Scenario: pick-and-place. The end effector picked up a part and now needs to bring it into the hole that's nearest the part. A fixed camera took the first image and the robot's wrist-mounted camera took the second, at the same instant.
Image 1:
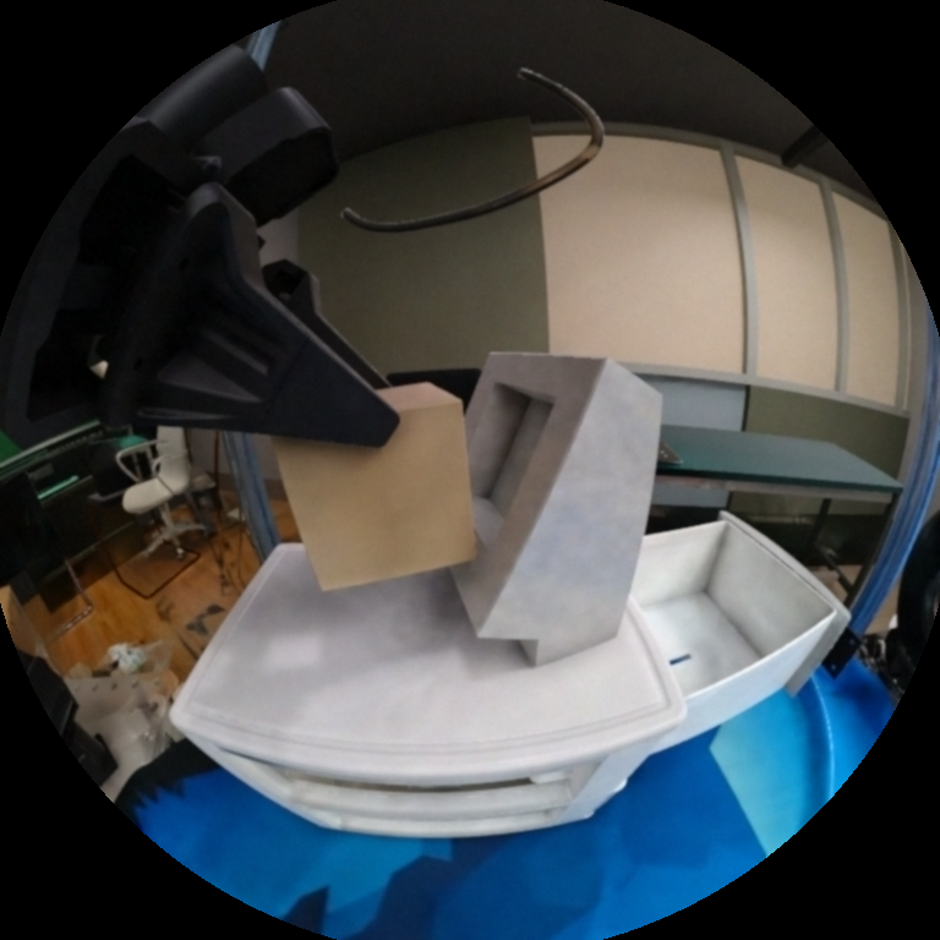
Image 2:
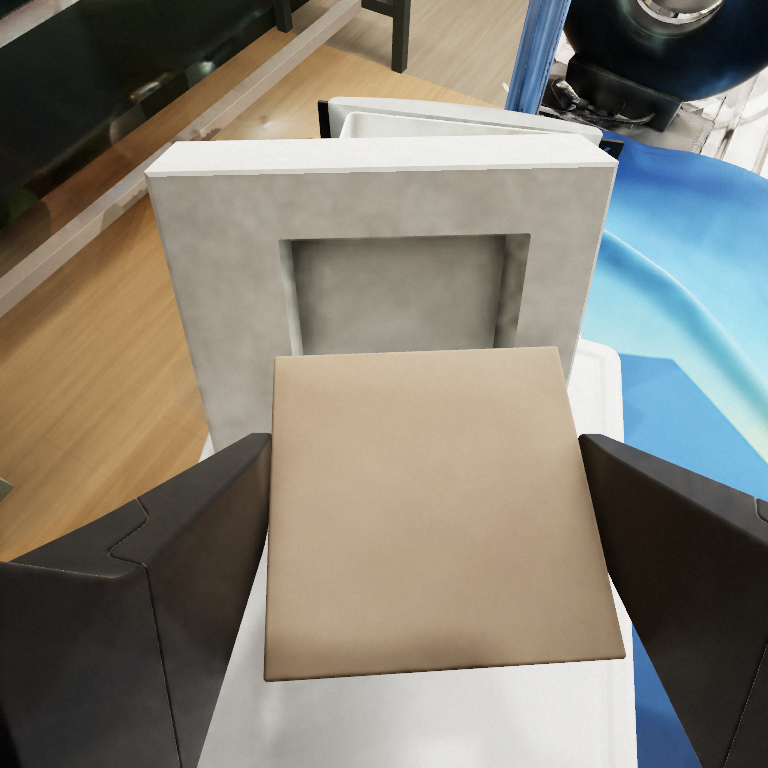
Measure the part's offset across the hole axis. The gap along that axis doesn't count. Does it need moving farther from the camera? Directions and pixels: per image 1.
No.

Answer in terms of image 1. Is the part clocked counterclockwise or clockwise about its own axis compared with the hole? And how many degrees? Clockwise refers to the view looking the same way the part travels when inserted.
1° clockwise

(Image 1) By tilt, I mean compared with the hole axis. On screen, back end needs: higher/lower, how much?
Higher, 27°

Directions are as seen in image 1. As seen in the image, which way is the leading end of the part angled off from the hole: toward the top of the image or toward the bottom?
top

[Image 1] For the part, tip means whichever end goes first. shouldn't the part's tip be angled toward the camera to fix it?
no

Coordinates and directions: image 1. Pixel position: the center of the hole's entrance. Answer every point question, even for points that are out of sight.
[493, 453]

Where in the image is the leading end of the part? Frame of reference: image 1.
[449, 460]

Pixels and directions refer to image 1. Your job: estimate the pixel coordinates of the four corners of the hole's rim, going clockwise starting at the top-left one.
[495, 381], [557, 397], [489, 552], [452, 490]

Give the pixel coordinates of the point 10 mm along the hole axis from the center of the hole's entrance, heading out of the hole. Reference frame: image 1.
[472, 446]

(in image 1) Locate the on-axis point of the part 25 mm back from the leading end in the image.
[389, 471]

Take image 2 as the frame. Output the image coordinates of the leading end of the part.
[408, 408]

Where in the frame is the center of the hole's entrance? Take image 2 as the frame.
[404, 344]

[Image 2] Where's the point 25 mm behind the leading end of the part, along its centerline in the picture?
[416, 506]

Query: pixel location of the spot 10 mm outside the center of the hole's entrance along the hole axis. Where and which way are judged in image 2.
[406, 365]

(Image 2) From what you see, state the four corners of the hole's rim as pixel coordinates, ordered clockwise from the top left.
[277, 239], [531, 233], [502, 426], [302, 433]

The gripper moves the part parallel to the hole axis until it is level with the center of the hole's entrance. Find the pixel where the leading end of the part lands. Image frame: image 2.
[403, 370]

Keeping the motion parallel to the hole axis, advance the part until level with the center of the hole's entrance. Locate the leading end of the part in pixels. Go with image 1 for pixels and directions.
[486, 471]

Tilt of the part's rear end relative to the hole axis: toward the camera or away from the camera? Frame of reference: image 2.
Away

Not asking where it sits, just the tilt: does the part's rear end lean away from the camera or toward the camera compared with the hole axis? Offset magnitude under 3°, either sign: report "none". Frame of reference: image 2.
Away

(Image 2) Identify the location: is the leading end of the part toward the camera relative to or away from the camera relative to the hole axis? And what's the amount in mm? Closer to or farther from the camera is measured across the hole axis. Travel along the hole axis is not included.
8.3 mm away

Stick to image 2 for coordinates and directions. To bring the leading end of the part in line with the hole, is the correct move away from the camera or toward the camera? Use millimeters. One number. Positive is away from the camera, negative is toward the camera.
-8.3
